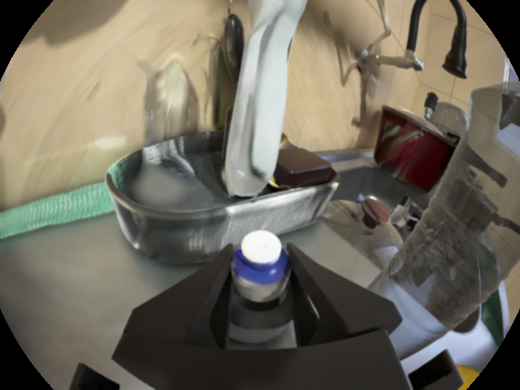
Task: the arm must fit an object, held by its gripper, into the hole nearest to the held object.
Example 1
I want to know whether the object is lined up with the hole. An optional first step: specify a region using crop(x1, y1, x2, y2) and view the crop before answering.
crop(210, 220, 350, 360)
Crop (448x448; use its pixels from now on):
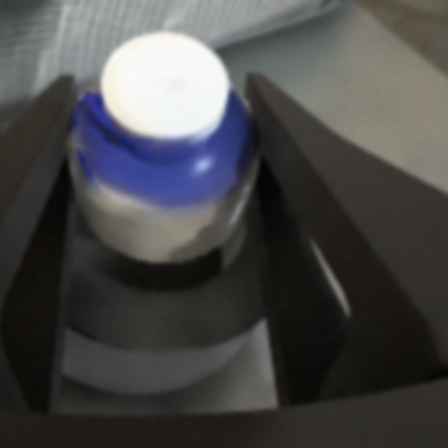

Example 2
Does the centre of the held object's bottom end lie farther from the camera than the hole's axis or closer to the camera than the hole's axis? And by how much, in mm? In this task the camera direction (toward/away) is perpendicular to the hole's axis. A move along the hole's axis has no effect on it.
closer, 0.2 mm

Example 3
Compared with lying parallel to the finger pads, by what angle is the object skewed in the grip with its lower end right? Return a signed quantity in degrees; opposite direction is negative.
-1

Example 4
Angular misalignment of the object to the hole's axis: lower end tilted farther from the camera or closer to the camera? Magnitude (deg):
farther, 9°

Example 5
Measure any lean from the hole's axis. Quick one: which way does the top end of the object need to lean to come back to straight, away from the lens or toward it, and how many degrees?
Away from the lens, 9°

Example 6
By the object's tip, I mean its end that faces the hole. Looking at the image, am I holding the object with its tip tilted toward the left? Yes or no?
No

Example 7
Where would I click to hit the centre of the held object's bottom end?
(162, 181)

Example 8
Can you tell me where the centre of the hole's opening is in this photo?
(154, 206)

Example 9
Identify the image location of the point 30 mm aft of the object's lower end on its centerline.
(168, 94)

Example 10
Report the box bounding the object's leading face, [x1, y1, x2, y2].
[76, 109, 248, 262]

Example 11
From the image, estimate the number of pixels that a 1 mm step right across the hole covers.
5.1

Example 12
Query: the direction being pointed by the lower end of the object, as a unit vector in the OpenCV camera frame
[-0.02, 0.76, 0.65]

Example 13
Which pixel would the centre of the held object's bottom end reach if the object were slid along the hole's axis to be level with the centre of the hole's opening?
(154, 206)

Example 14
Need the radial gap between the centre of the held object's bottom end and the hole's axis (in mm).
0.2 mm
